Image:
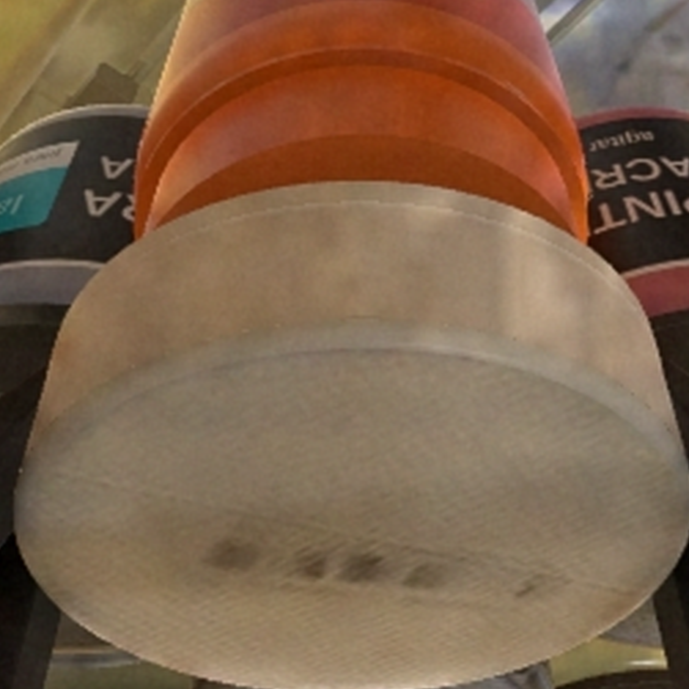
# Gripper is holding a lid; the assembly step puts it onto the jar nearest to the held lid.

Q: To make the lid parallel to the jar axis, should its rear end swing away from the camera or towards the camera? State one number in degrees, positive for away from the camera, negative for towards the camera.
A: -5.1
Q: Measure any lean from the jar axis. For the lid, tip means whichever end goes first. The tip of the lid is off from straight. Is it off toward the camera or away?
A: toward
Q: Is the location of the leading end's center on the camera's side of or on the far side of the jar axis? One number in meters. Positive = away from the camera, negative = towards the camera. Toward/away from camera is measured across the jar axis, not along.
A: 0.000
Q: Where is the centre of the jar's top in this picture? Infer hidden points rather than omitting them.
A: (363, 325)
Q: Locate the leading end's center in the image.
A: (358, 403)
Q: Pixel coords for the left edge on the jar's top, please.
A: (127, 328)
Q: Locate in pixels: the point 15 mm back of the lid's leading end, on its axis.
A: (358, 533)
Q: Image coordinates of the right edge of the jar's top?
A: (594, 323)
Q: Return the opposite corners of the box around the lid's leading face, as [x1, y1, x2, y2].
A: [54, 181, 656, 555]
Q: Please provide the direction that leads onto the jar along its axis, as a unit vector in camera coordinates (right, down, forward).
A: [-0.03, -0.55, 0.83]
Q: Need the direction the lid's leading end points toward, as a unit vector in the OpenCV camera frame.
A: [-0.03, -0.62, 0.78]
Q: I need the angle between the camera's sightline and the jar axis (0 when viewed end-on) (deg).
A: 44.8°
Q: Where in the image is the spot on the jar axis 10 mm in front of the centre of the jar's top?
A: (363, 391)
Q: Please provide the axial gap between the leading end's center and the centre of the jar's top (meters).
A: 0.012 m
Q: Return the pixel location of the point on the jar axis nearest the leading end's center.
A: (363, 403)
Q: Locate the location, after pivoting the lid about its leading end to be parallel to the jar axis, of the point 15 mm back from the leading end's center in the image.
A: (358, 526)
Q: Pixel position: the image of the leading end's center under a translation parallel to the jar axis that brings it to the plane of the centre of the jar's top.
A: (358, 325)
